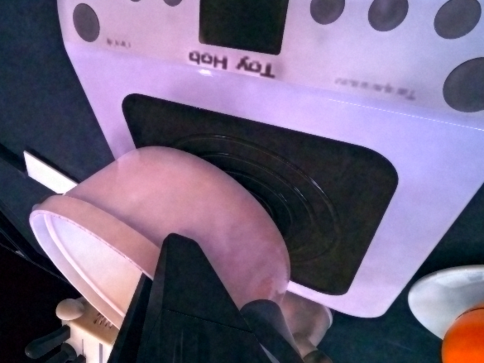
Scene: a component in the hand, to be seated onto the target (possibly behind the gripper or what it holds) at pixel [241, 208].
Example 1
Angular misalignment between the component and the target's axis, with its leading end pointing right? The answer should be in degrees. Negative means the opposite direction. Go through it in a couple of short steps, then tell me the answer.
Leading end at (202, 223)
10 mm back along its center line: (191, 237)
If it were straight, that would be at (193, 238)
The difference has a component of 2.7 px left
At about 2.01 px/mm, that's 2.7 / 2.01 = 1.3 mm
Its tail end leans asin(1.3 / 10) = 7° that way, so its leading end points right
Answer: +7

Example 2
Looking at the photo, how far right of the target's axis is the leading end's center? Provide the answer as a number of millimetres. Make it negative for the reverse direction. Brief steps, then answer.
Leading end at (202, 223), target at (241, 208)
Gap along the axis ≈ 11.3 mm
Pushed straight on, it lands at (213, 206)
Its miss has a component of 25.7 px left
Scale that way ≈ 2.0 px/mm
Offset = 25.7 / 2.0 = 12.8 mm
Answer: -12.8

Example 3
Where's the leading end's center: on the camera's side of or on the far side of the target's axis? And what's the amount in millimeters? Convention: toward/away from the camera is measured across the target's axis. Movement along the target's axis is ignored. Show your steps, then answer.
Leading end at (202, 223), target at (241, 208)
Gap along the axis ≈ 11.3 mm
Pushed straight on, it lands at (213, 206)
Its miss has a component of 12.3 px away from the camera
Scale that way ≈ 1.0 px/mm
Offset = 12.3 / 1.0 = 12.3 mm
Answer: far side, 12.3 mm

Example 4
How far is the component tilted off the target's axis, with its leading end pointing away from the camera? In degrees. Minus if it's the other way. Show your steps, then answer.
Leading end at (202, 223)
10 mm back along its center line: (191, 237)
If it were straight, that would be at (193, 238)
The difference has a component of 0.4 px towards the camera
At about 0.81 px/mm, that's 0.4 / 0.81 = 0.5 mm
Its tail end leans asin(0.5 / 10) = 3° that way, so its leading end points away from the camera
Answer: +3

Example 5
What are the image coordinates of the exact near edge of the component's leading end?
(230, 172)

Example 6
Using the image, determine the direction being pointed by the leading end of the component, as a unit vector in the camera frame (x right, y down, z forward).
[0.61, -0.69, 0.40]
